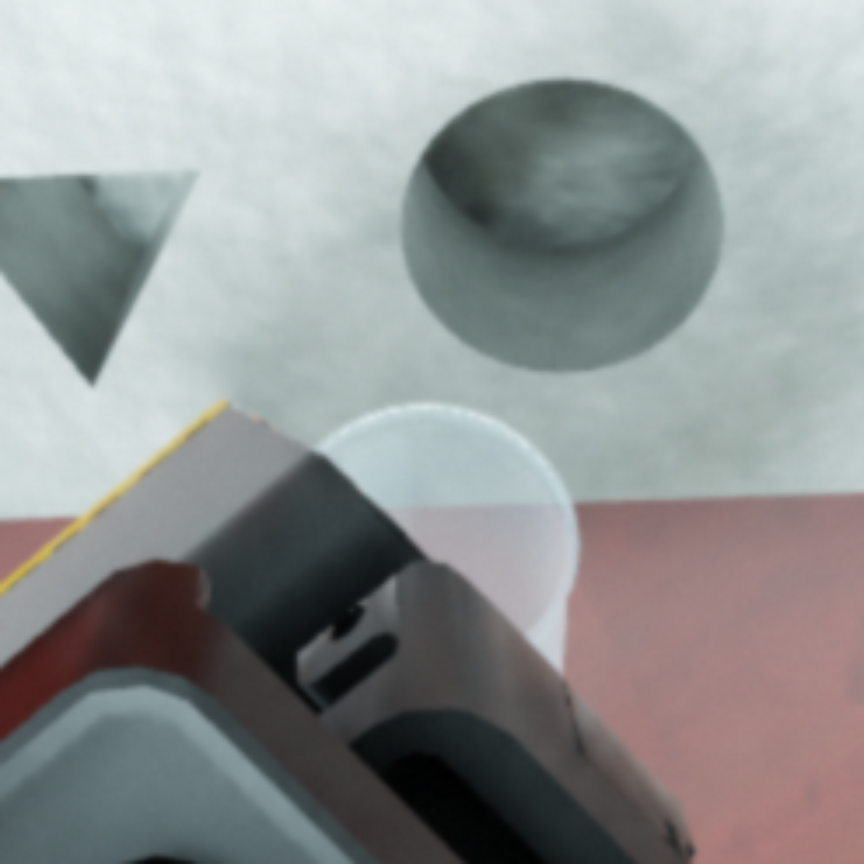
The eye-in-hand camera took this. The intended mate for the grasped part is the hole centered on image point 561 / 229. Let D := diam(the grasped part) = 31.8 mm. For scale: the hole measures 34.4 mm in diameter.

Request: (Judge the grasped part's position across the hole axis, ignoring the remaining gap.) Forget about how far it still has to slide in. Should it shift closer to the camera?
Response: Yes
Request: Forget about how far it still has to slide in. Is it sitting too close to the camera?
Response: No
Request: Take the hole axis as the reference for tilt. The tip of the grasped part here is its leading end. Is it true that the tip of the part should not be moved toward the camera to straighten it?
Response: No
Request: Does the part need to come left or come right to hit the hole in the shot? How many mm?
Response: Right, 13.5 mm
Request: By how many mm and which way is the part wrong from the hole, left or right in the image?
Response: 13.5 mm left
